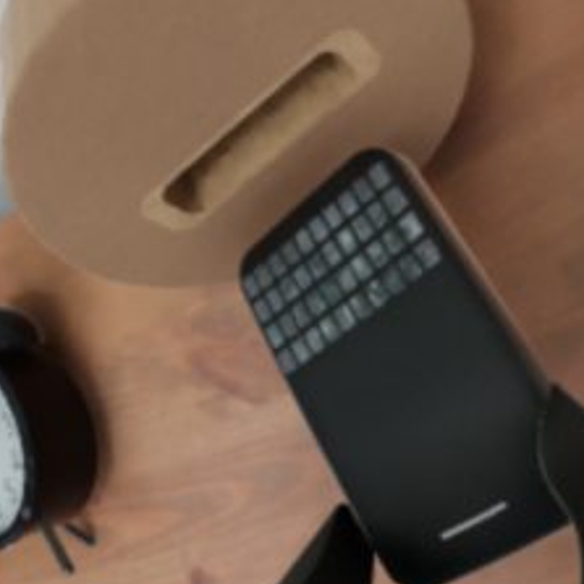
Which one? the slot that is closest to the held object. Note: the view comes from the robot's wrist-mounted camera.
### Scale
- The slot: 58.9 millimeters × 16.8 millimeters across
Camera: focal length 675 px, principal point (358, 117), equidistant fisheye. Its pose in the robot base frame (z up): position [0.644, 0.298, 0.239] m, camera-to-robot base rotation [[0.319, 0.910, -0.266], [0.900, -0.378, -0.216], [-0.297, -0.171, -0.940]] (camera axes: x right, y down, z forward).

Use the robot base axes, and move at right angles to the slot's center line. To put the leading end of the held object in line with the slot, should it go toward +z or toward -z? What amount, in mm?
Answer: +z, 19 mm
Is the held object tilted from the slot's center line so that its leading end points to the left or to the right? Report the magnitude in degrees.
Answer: 0 degrees
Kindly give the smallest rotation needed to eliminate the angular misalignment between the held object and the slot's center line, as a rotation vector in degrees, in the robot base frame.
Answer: [1, -8, 2]
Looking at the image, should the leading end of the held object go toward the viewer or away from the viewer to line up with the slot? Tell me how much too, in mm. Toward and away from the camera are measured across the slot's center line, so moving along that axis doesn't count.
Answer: Toward, 20 mm
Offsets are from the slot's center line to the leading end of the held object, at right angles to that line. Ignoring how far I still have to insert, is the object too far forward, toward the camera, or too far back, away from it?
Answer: It's too far back.
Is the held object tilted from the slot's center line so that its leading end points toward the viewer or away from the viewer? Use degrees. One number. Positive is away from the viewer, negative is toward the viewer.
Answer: -8
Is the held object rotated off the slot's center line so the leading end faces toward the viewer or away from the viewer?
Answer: Toward
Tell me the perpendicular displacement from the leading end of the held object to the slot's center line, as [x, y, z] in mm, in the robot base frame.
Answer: [-7.6, 0.7, 18.8]
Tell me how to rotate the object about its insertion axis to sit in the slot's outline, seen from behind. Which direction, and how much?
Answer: Clockwise, 10 degrees
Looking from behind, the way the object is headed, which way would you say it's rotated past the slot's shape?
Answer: Counterclockwise.
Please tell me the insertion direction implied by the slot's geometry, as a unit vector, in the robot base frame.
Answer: [-0.89, -0.28, -0.35]
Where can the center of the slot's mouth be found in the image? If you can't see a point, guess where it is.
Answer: (257, 137)
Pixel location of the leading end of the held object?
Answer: (309, 205)
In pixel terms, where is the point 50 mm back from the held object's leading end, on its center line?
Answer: (402, 371)
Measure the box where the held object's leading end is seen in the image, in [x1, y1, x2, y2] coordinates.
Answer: [235, 141, 388, 259]
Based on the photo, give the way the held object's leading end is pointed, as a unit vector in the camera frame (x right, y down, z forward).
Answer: [-0.46, -0.73, 0.51]
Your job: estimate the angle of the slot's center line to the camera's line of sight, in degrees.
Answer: 48 degrees
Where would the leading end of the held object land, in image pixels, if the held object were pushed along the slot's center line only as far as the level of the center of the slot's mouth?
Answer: (293, 174)
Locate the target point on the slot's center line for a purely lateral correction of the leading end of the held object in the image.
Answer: (274, 170)
